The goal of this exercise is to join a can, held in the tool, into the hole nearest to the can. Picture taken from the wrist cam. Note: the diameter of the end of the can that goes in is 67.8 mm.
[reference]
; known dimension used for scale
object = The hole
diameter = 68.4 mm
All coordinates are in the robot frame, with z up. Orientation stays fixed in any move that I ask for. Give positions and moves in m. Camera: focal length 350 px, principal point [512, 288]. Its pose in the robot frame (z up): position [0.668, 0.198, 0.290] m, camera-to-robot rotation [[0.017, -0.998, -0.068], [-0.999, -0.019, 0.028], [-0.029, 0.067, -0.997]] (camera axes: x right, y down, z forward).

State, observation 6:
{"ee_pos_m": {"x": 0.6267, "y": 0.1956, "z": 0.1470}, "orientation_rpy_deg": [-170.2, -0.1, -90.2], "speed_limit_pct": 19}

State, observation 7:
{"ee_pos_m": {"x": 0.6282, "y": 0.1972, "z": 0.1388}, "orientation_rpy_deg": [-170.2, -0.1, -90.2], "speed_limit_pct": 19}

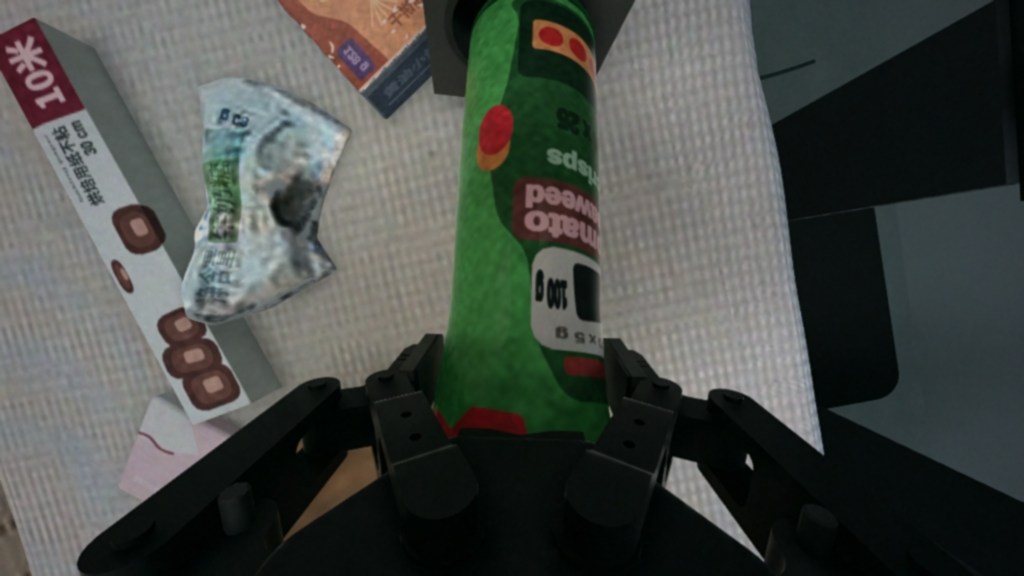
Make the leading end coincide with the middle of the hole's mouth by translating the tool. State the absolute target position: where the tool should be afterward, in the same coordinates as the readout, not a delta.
{"x": 0.6345, "y": 0.2061, "z": 0.1410}
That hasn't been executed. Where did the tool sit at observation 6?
{"x": 0.6267, "y": 0.1956, "z": 0.1470}
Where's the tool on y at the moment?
0.1972 m
